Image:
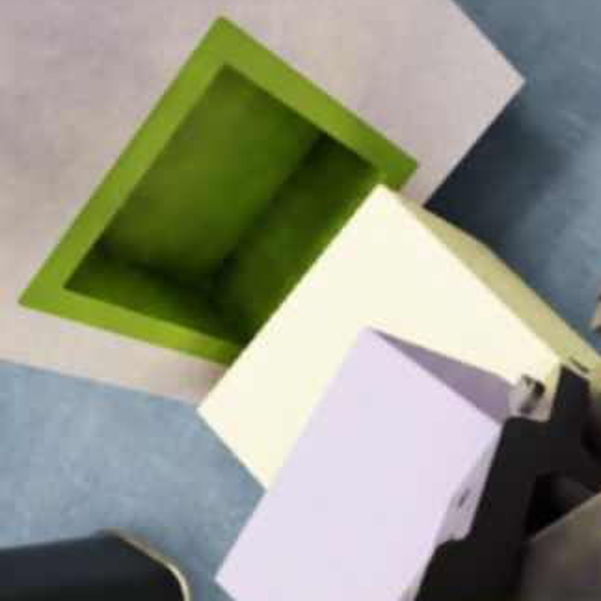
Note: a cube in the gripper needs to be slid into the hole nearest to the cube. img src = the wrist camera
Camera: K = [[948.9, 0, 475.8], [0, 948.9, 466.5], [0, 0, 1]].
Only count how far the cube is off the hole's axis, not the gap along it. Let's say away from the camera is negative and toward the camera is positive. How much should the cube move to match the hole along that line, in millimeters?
-2.9 mm
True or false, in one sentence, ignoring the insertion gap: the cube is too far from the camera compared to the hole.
False, it is not too far from the camera.
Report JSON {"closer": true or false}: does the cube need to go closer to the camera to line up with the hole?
{"closer": false}
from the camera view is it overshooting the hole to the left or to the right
to the left
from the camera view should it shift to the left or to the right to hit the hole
to the right
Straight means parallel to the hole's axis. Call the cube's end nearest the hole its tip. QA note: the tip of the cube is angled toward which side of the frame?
Left
